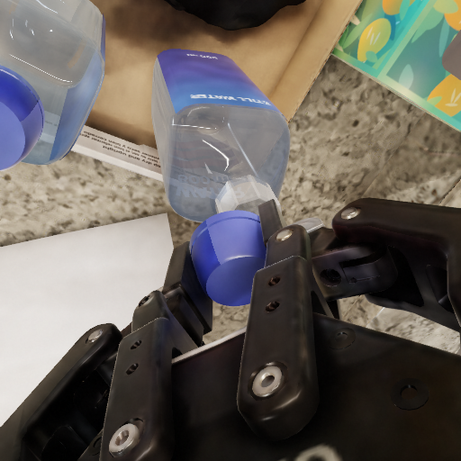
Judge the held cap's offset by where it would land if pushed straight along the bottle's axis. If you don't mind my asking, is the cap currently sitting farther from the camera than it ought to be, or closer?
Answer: closer
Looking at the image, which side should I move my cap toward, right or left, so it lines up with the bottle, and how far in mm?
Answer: Right, 11 mm
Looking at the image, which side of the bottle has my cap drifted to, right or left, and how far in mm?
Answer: Left, 11 mm
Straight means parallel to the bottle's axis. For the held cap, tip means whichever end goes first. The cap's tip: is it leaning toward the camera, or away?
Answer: toward
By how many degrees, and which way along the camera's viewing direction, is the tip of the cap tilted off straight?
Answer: 4° toward the camera
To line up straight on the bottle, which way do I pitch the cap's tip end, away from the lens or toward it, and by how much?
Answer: Away from the lens, 4°
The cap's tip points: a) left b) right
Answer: b
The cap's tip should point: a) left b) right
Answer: a
